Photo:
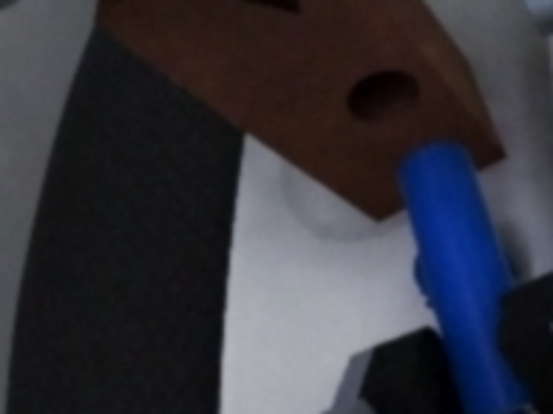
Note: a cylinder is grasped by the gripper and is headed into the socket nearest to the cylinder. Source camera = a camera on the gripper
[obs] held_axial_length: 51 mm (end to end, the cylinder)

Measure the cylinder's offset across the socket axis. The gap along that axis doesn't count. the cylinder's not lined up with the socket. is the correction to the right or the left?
to the left
